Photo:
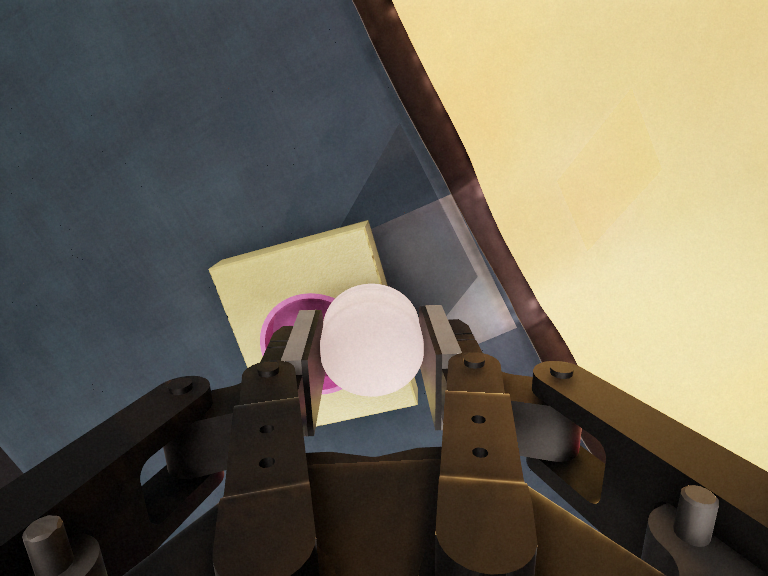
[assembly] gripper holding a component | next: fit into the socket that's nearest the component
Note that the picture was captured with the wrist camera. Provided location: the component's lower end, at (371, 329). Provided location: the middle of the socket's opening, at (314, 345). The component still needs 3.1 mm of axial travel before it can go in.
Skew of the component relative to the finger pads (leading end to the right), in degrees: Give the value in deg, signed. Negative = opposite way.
0
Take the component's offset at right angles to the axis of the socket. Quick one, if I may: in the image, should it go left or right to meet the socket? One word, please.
left
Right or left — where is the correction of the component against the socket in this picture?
Left
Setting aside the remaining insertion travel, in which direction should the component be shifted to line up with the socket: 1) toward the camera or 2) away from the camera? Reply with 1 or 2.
2
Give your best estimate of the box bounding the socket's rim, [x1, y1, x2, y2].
[265, 298, 363, 390]
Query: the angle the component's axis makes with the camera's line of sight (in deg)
25°
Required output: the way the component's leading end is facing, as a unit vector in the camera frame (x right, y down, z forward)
[-0.04, -0.34, 0.94]
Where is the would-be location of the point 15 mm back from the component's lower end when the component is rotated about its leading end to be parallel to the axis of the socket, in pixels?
(367, 347)
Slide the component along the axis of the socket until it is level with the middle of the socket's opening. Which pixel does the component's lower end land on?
(372, 325)
